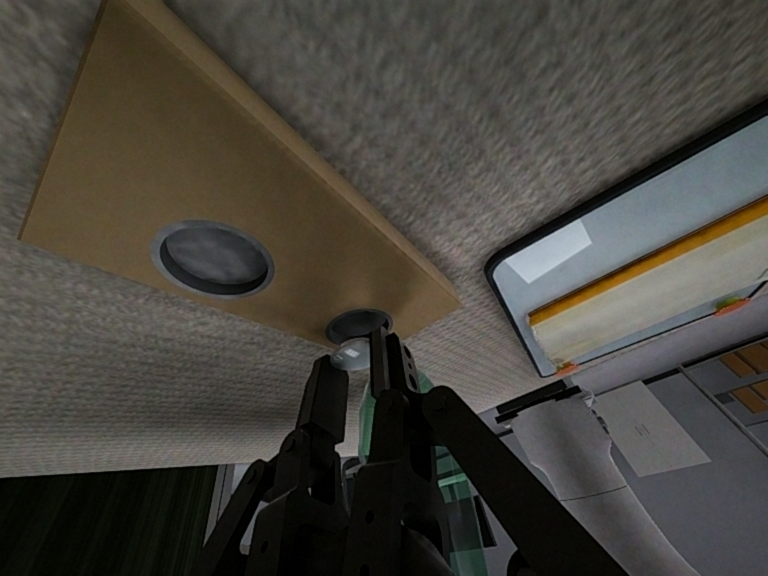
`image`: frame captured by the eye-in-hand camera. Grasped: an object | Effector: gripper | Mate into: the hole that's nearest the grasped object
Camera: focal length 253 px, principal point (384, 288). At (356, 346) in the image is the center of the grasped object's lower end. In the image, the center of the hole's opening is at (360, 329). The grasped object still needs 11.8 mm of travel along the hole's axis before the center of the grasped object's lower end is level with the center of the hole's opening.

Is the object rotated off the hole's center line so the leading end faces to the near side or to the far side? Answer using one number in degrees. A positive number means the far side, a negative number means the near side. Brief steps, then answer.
Leading end at (356, 346)
10 mm back along its center line: (359, 364)
If it were straight, that would be at (359, 363)
The difference has a component of 0.3 px to the far side
At about 0.86 px/mm, that's 0.3 / 0.86 = 0.3 mm
Its rear end leans asin(0.3 / 10) = 2° that way, so its leading end points to the near side
Final answer: -2
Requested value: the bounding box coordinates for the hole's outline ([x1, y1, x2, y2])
[329, 311, 388, 345]
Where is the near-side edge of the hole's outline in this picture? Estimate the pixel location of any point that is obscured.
(357, 312)
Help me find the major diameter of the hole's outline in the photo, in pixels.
60
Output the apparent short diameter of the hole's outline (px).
32
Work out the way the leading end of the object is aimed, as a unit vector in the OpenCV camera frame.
[-0.22, -0.75, 0.63]
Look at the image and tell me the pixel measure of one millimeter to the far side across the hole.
0.9
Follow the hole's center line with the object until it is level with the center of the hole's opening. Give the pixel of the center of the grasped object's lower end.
(354, 328)
